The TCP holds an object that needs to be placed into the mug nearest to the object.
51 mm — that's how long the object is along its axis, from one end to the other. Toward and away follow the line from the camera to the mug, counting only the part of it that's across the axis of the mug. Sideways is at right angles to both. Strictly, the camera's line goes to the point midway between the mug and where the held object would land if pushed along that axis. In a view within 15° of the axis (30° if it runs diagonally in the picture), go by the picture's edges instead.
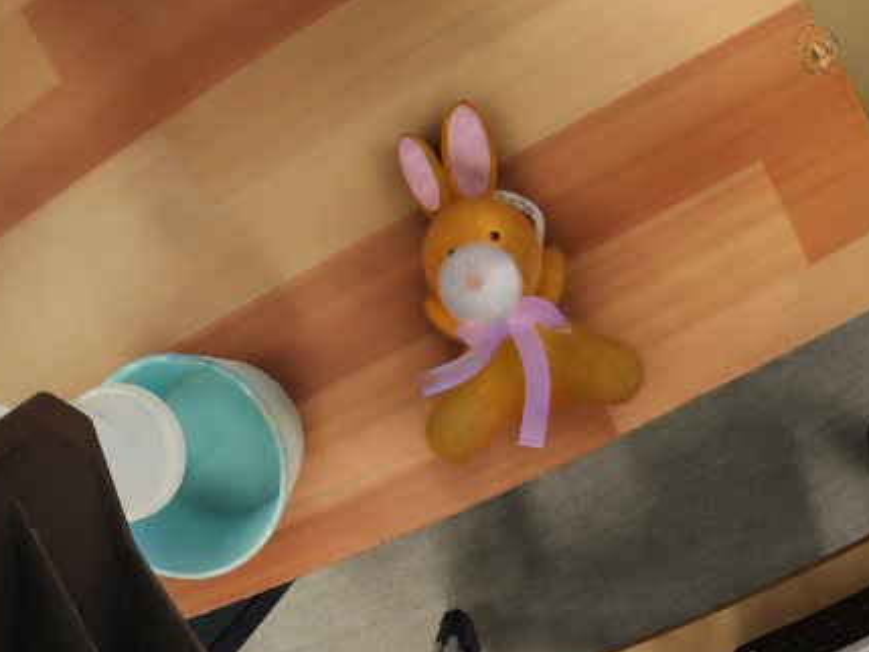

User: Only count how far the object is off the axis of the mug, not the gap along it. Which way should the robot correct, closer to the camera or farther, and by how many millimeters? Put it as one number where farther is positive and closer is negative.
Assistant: +8 mm
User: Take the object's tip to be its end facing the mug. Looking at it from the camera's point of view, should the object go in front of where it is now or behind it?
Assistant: behind
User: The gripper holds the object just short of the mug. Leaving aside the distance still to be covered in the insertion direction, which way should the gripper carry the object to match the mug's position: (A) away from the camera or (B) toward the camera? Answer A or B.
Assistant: A
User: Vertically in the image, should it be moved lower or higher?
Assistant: Lower
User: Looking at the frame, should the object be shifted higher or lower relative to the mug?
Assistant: Lower
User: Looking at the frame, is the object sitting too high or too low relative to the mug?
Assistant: Too high
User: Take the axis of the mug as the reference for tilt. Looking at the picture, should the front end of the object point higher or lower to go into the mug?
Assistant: higher
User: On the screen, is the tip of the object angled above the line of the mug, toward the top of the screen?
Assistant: No
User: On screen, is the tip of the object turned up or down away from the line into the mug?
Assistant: down
